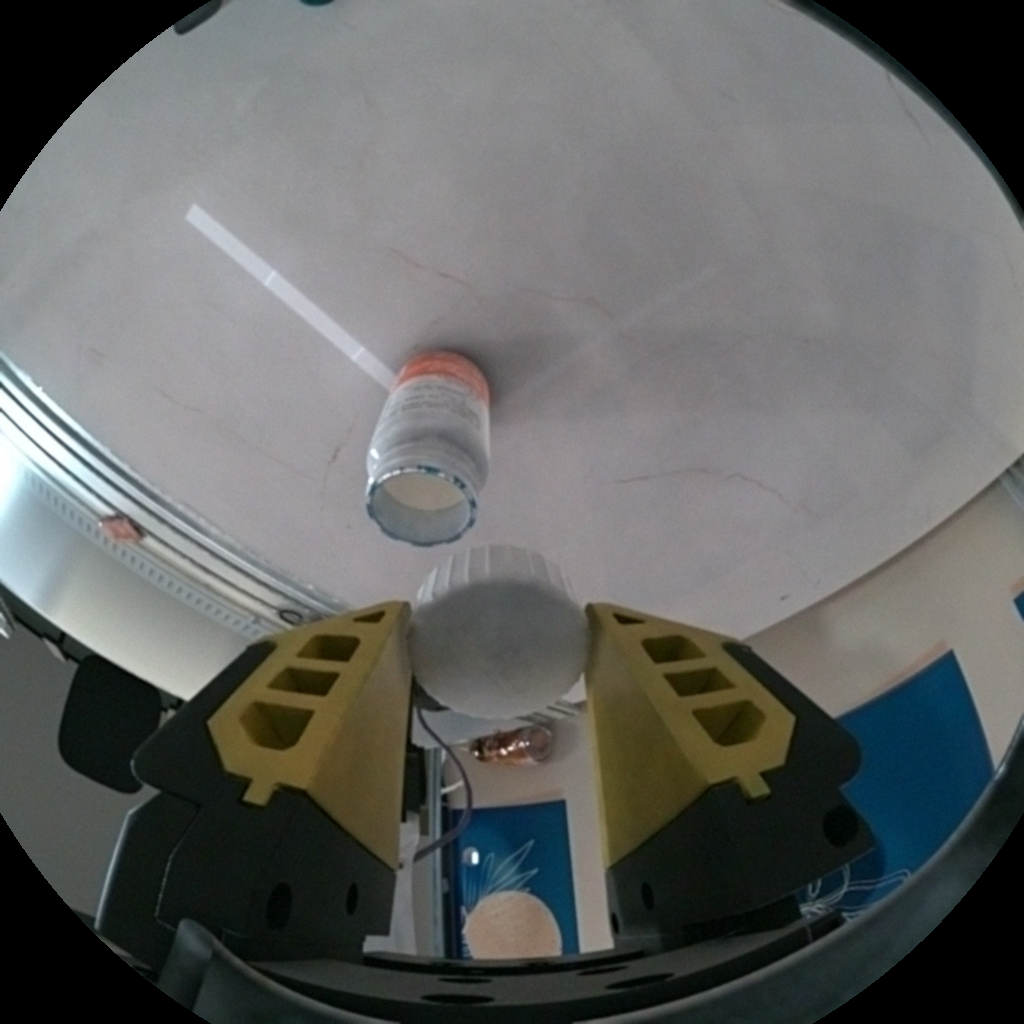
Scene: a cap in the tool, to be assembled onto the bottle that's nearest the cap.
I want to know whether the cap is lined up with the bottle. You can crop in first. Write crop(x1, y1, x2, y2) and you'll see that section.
crop(230, 360, 690, 820)
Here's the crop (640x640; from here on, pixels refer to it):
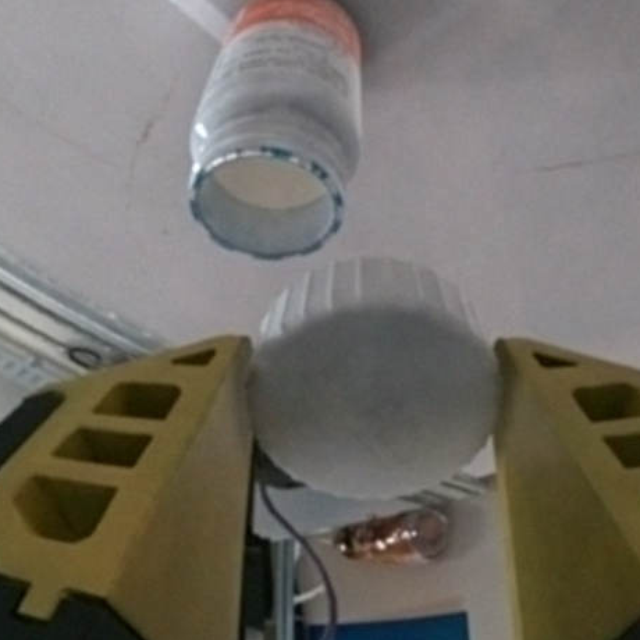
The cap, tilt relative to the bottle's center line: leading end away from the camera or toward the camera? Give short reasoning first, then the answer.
If it were straight, the cap would be seen about 60° from end-on
It's seen about 33° from end-on
Its tail end leans 60 - 33 = 27° toward the camera, so its leading end points away from the camera
Answer: Away
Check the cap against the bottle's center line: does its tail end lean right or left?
Left
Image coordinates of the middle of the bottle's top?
(265, 211)
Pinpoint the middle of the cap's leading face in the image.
(372, 362)
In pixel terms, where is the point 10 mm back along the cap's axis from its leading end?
(373, 394)
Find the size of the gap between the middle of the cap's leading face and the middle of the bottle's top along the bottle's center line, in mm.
38.8
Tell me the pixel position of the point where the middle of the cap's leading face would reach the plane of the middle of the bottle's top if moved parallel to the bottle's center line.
(367, 209)
